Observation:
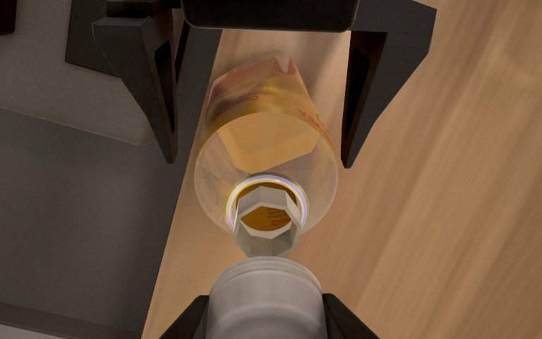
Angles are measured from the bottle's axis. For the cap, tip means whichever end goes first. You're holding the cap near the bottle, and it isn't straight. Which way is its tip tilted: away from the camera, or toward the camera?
toward
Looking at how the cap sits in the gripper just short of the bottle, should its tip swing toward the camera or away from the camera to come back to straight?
Its tip should swing 5° away from the camera.
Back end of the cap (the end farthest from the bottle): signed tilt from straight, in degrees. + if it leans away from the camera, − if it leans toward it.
5°
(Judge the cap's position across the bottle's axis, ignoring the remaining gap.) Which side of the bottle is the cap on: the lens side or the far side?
the lens side
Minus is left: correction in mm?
1 mm
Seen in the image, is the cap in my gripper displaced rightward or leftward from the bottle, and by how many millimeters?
Leftward, 1 mm
